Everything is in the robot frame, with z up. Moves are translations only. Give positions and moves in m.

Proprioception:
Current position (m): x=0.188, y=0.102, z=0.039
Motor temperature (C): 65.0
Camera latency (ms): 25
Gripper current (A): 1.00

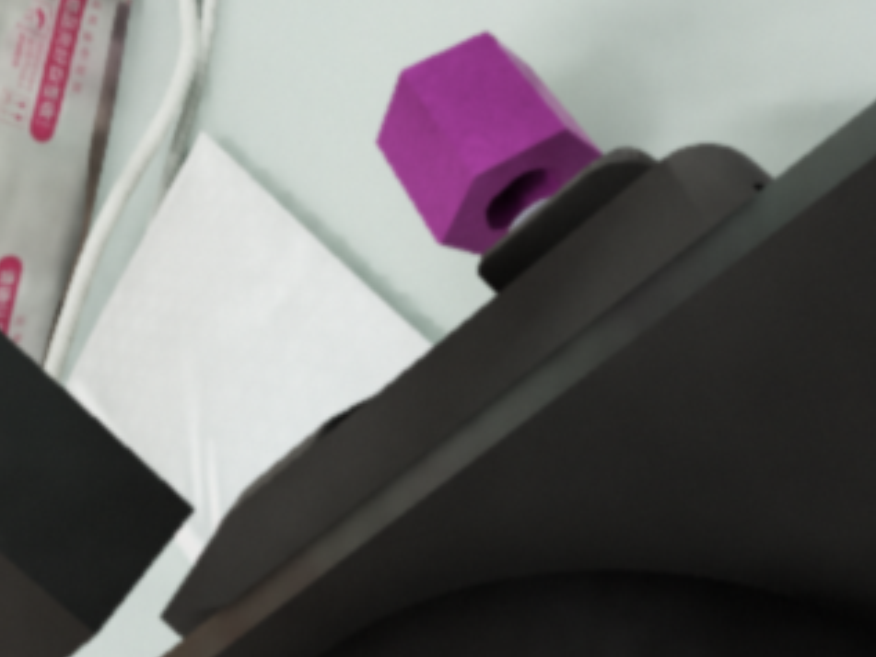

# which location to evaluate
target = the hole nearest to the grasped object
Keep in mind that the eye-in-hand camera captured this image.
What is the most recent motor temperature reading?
65.0 C

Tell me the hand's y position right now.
0.102
